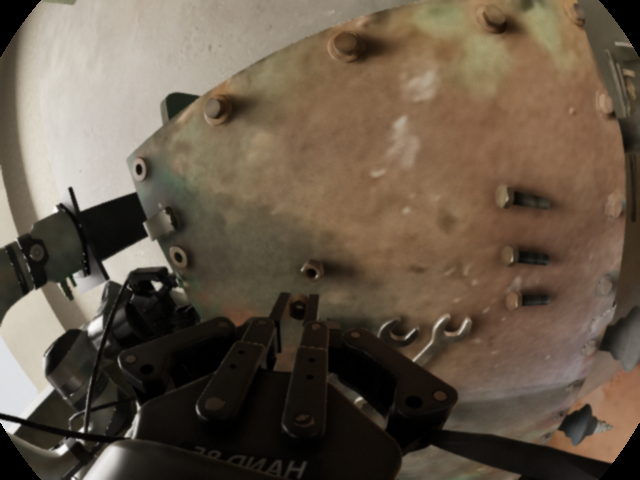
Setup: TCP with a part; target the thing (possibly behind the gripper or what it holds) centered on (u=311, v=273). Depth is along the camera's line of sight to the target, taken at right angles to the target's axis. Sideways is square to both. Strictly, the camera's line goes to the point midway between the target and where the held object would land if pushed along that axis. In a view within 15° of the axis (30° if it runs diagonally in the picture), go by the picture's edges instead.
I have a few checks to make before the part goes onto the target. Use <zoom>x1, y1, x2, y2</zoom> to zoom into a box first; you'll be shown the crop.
<zoom>250, 240, 350, 340</zoom>
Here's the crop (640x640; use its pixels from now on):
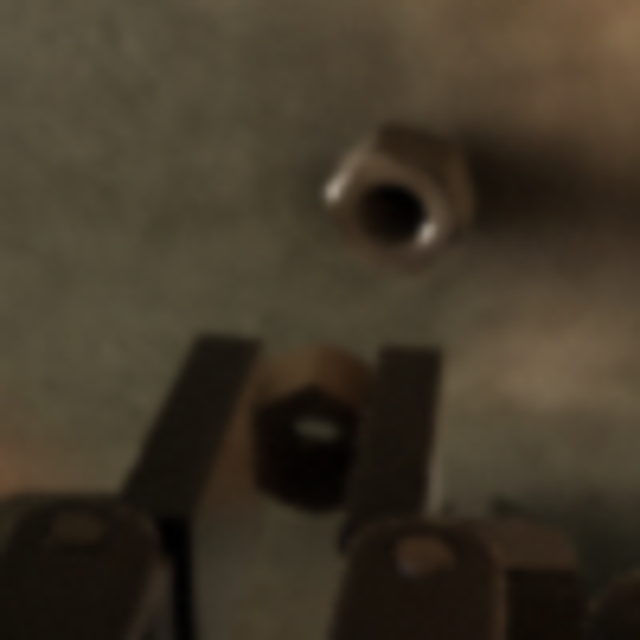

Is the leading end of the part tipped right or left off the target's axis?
Left
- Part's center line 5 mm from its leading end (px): (317, 433)

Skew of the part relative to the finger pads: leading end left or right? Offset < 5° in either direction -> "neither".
neither

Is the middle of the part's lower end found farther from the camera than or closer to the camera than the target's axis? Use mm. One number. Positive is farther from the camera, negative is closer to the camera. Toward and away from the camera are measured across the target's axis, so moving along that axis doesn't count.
7.9

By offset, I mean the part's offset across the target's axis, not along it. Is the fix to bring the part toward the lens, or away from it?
Toward the lens, 7.9 mm.
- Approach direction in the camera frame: [0.20, -0.36, 0.91]
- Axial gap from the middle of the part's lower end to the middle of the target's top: 26.0 mm
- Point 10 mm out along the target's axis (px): (371, 260)
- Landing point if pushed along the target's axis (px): (383, 276)
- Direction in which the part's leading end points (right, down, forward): [0.06, -0.35, 0.93]
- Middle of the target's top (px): (393, 216)
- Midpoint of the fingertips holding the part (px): (321, 430)
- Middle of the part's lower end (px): (323, 405)
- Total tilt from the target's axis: 8°
